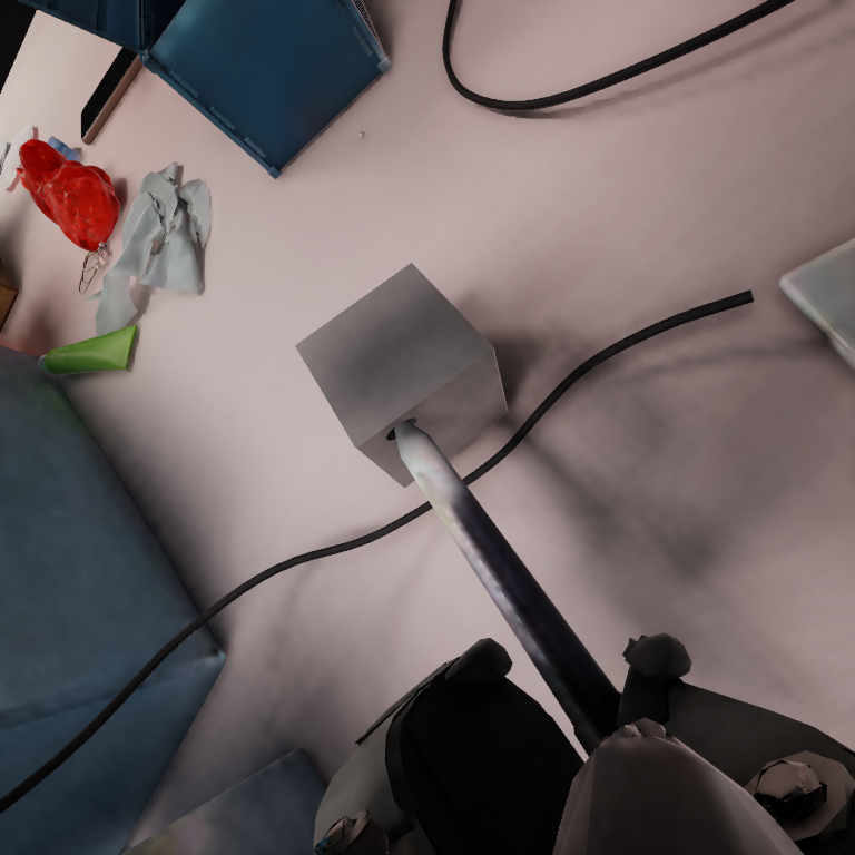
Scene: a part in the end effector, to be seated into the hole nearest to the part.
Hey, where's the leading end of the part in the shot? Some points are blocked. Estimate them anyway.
(400, 425)

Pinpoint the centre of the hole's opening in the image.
(401, 429)

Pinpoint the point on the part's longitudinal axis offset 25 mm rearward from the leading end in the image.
(441, 483)

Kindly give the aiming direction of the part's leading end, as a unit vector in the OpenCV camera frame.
[-0.49, -0.65, 0.58]

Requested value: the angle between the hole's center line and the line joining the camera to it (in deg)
59.4

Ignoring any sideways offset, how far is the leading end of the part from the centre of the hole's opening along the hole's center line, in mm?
2 mm

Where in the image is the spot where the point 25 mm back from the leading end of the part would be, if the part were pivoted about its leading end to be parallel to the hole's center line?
(443, 487)

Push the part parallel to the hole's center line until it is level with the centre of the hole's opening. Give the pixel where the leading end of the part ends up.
(397, 419)

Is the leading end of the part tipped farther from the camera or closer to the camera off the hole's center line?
farther

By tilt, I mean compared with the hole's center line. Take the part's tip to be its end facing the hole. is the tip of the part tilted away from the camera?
yes

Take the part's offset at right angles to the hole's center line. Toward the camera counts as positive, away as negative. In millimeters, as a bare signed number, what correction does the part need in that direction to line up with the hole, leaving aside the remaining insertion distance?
-6
